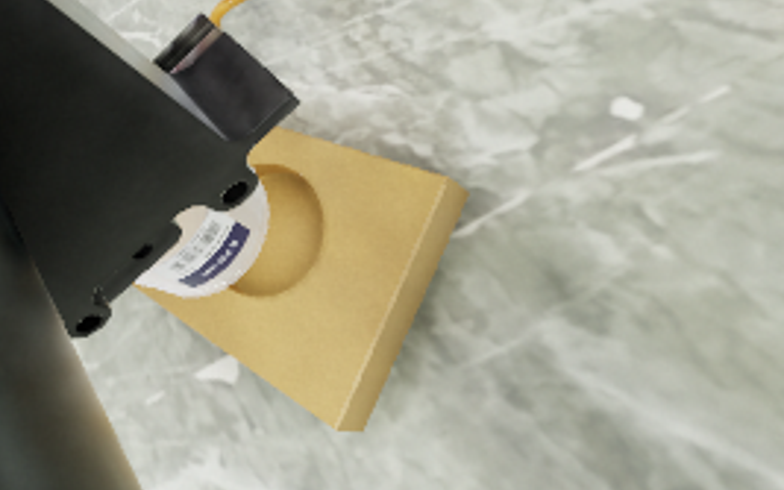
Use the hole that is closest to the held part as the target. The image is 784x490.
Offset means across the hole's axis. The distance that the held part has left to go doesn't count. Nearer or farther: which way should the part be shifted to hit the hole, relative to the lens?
Farther

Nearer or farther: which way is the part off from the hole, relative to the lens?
Nearer

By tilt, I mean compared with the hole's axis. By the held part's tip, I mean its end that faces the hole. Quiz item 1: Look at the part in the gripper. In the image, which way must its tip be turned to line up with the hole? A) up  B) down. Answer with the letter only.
A

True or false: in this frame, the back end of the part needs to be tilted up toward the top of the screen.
False

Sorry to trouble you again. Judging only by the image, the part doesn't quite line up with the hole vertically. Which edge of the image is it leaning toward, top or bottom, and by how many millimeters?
Bottom, 6.4 mm
